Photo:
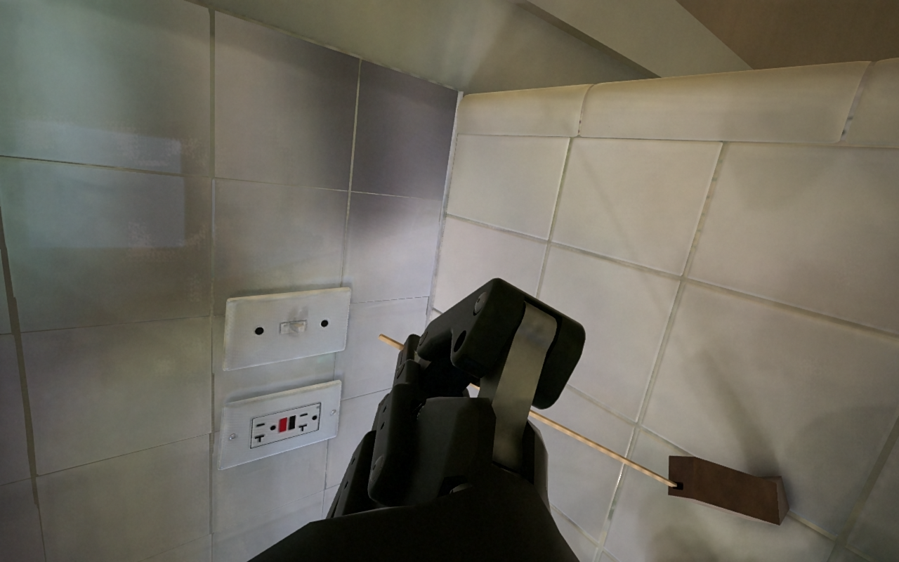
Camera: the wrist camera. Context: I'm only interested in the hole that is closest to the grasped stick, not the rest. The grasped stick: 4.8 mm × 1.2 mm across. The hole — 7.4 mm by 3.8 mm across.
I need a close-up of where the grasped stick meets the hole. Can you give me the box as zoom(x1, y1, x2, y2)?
zoom(590, 440, 690, 540)
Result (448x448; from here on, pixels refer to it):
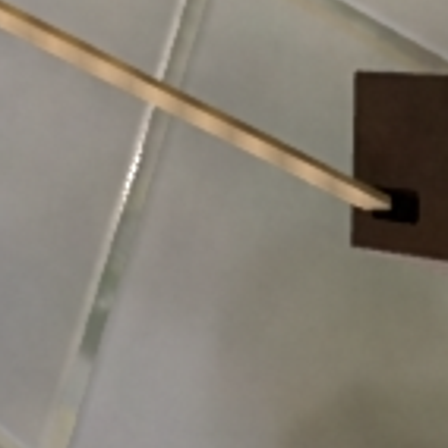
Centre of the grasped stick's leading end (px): [377, 203]
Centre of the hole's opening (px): [394, 204]
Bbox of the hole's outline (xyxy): [371, 185, 418, 225]
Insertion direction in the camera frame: [0.93, 0.34, 0.14]
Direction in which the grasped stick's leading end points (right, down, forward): [0.86, 0.48, 0.18]
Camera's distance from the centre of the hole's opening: 27.4 cm
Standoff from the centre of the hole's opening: 3 mm
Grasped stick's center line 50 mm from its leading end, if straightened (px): [11, 90]
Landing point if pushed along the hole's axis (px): [394, 208]
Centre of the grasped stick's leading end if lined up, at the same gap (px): [377, 199]
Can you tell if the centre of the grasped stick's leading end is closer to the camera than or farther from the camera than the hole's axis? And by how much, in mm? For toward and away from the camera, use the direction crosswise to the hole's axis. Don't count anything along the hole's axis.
0 mm
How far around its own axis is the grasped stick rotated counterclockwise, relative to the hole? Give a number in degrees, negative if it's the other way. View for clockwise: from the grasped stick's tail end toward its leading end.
8
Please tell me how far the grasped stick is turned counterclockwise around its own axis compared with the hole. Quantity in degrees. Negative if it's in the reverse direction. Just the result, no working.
8
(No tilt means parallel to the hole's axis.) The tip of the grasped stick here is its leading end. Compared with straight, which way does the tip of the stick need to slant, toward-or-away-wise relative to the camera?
Toward the camera
